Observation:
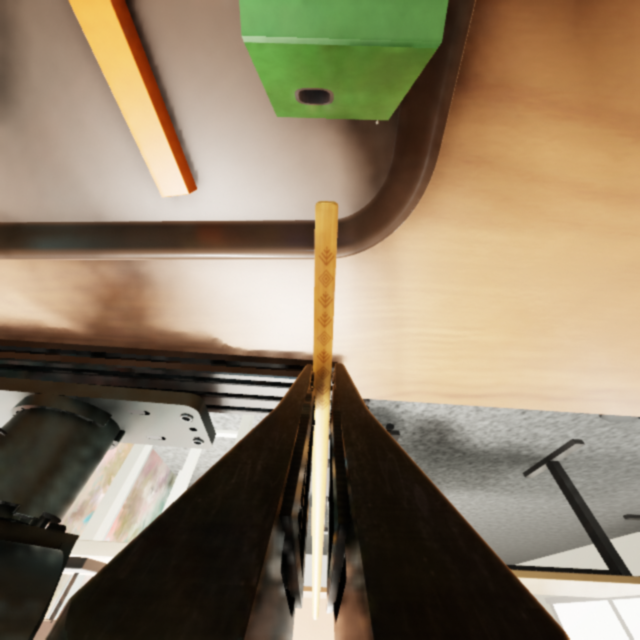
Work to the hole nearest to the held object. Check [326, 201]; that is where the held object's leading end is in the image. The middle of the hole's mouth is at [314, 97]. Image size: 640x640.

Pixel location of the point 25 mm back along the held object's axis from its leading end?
[324, 284]
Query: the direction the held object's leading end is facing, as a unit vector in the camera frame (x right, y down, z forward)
[0.02, -0.93, -0.36]
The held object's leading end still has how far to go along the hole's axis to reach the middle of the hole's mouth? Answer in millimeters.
23.1 mm
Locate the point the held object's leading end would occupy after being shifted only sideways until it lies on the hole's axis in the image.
[312, 200]
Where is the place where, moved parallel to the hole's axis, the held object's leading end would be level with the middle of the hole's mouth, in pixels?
[330, 104]
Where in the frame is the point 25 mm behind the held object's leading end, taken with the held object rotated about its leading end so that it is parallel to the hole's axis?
[324, 284]
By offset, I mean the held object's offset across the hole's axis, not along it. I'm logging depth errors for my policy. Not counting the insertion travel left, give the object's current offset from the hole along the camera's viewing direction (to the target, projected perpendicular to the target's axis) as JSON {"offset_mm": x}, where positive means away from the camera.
{"offset_mm": 4.1}
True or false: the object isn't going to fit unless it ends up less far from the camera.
True
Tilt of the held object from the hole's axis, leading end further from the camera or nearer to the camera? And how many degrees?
1° further
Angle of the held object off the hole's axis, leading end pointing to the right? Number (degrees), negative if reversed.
0
